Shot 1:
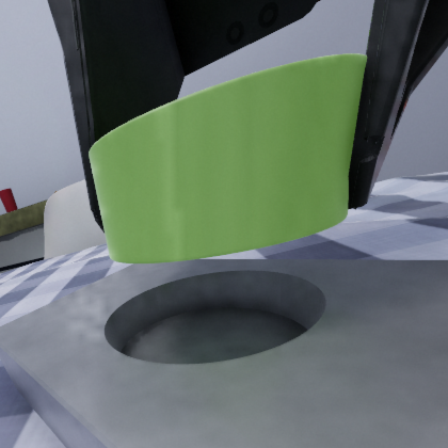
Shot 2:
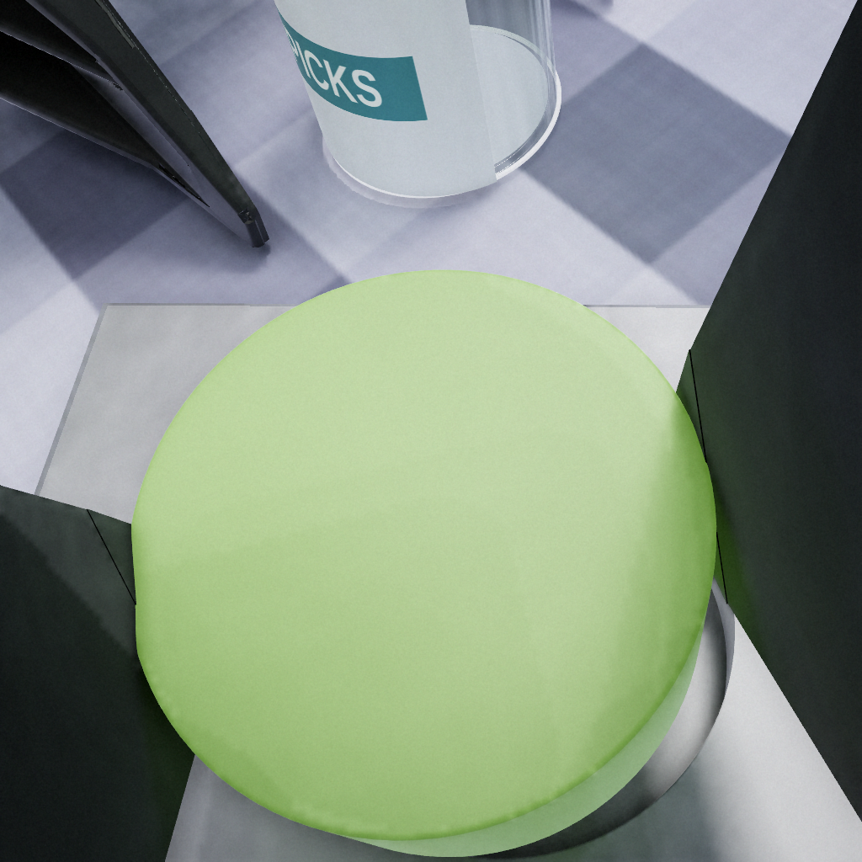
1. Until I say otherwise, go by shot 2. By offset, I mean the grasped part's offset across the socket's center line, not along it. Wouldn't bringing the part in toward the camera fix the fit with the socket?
No
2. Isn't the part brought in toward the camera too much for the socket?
Yes
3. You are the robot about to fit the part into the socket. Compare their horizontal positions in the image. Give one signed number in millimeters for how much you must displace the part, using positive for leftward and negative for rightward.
-3.9 mm
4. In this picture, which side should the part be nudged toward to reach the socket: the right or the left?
It should be nudged toward the right.
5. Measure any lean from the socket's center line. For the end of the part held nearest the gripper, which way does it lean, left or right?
left
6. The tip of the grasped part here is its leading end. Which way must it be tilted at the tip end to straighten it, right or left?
left
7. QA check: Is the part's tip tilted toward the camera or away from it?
The tip is tilted 4° away from the camera.
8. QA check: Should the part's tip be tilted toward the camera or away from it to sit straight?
The tip should be tilted 4° toward the camera.
